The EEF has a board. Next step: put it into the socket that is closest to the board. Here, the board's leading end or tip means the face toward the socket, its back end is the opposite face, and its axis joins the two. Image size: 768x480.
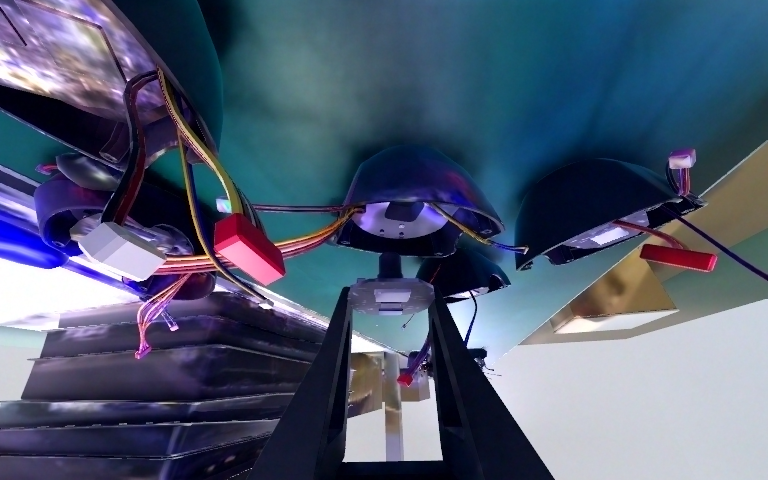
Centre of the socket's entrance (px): (403, 210)
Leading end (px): (389, 255)
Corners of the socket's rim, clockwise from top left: (392, 196), (427, 202), (413, 223), (382, 218)
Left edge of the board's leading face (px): (378, 256)
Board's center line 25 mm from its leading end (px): (390, 302)
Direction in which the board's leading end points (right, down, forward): [-0.01, -0.88, 0.47]
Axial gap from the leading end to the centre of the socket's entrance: 30.1 mm
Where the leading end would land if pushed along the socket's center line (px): (388, 211)
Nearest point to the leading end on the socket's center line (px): (407, 255)
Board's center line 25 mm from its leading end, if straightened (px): (391, 301)
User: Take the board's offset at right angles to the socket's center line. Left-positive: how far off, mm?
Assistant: 9.5 mm
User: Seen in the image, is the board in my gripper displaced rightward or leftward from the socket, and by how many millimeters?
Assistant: Leftward, 9.5 mm
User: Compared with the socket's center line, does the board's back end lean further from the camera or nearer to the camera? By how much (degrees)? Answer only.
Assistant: Further, 3°
